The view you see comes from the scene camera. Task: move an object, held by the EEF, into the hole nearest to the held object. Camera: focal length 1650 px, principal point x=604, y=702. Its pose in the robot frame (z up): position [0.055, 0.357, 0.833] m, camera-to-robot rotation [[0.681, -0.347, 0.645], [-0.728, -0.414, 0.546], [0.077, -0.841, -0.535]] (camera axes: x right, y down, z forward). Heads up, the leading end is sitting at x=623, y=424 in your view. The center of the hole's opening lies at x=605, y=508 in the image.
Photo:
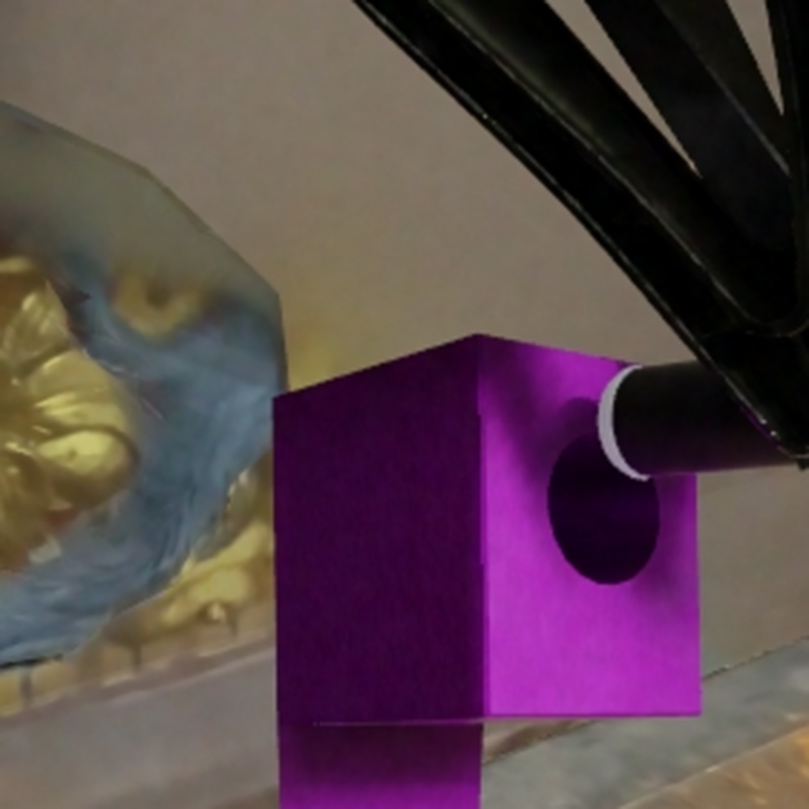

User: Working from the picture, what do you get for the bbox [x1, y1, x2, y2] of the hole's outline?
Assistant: [547, 431, 659, 585]
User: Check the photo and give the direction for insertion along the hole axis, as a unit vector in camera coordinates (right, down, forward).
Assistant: [-0.68, 0.03, 0.73]
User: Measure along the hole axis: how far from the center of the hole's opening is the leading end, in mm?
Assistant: 7.7 mm
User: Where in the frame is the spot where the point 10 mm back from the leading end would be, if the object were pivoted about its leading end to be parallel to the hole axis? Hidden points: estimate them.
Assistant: x=683, y=411
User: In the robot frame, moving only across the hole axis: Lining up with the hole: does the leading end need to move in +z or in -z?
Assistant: -z
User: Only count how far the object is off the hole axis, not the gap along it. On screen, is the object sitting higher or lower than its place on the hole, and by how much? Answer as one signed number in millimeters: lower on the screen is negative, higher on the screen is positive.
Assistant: +9.5 mm
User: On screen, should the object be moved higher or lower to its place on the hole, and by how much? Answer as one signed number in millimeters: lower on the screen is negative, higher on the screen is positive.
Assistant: -9.5 mm
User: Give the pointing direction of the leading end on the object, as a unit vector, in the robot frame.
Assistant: [-0.09, 0.92, -0.38]
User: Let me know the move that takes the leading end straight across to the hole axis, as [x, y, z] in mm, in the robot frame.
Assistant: [0.7, -4.5, -8.5]
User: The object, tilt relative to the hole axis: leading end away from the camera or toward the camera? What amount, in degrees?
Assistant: toward, 6°
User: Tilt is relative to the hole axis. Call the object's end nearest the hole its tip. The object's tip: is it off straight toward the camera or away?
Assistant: Toward, by 6°.
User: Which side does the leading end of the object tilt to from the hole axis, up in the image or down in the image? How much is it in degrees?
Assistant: up, 5°
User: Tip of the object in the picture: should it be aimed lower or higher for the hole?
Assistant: lower
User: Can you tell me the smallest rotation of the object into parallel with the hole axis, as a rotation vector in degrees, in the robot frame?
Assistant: [-5, -3, -5]
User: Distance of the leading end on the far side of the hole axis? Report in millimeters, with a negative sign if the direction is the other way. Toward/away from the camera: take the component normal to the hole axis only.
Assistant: -1.9
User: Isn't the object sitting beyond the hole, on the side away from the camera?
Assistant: No
